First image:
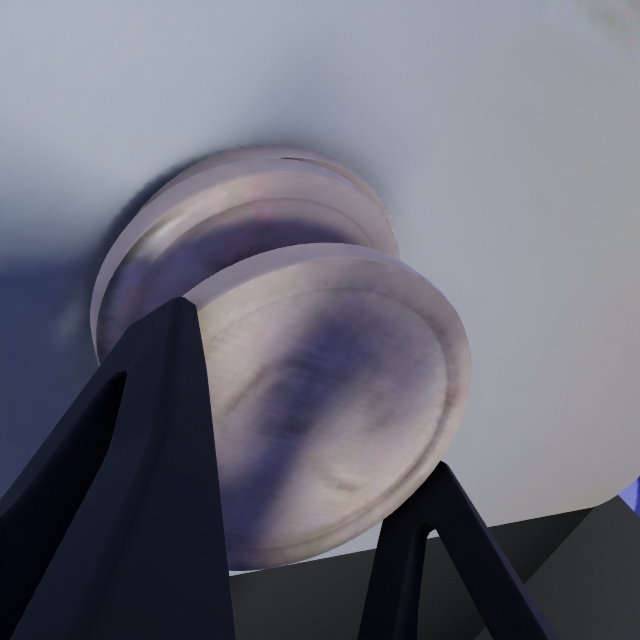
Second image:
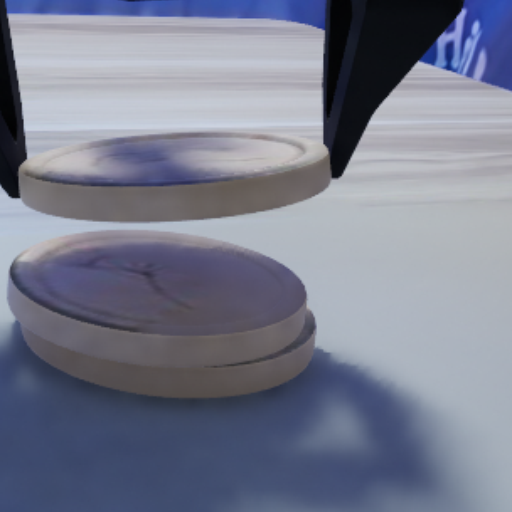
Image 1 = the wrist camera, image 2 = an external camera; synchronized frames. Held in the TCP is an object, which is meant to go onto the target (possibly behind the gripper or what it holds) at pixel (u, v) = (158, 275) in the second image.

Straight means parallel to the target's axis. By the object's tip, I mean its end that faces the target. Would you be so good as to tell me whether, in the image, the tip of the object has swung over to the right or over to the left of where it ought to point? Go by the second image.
It has swung 8° over to the right.
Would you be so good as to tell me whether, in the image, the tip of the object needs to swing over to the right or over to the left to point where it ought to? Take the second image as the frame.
It needs to swing 8° over to the left.
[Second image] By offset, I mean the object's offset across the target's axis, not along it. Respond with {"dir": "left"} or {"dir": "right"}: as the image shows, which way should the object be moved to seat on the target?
{"dir": "left"}
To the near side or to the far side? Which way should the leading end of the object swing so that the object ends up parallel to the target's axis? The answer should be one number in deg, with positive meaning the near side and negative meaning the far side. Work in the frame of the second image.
-5
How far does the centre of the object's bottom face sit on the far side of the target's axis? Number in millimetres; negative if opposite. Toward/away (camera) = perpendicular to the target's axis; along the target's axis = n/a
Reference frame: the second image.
-4.5
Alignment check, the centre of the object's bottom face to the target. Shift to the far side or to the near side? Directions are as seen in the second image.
far side
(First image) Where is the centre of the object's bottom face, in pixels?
(298, 410)
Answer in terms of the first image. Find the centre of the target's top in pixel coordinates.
(265, 323)
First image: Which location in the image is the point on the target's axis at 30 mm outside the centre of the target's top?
(314, 408)
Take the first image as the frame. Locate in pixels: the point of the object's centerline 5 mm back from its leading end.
(306, 424)
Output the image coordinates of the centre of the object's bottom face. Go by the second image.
(175, 188)
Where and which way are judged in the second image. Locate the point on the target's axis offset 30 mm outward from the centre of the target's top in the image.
(167, 166)
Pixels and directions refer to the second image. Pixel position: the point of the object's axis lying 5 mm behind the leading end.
(174, 169)
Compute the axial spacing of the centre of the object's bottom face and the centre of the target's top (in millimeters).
25.4 mm
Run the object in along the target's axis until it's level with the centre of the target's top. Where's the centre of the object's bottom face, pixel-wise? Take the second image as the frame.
(167, 281)
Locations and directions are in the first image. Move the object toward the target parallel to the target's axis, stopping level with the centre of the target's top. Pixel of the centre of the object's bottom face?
(259, 340)
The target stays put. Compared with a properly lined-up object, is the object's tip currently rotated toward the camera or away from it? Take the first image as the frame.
The tip is rotated 9° away from the camera.
